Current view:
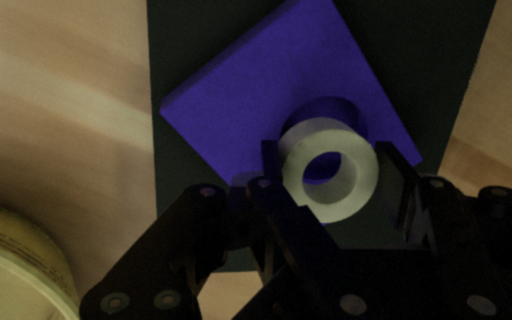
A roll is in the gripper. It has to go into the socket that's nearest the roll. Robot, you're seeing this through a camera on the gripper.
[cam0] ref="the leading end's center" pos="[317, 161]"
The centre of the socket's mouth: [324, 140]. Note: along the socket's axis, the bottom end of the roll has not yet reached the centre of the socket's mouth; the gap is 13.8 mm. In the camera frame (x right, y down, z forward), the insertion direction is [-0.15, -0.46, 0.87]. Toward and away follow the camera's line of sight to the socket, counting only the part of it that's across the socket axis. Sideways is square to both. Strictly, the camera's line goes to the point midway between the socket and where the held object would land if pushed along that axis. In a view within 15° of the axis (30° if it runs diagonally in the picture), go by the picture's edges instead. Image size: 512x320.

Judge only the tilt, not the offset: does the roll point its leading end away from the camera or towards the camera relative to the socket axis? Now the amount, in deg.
away, 6°

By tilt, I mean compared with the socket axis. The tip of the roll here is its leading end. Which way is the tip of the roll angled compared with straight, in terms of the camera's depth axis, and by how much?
Away from the camera, 6°

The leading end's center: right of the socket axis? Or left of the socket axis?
left

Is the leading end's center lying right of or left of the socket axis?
left

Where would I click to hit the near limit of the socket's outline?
[301, 104]

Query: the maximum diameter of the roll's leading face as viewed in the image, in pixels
93 px

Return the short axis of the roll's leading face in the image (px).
83 px

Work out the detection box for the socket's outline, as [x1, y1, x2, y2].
[279, 95, 368, 179]

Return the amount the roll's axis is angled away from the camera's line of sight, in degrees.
27°

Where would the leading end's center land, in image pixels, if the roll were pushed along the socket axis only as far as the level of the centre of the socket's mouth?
[309, 149]

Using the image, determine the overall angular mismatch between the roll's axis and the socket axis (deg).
7°
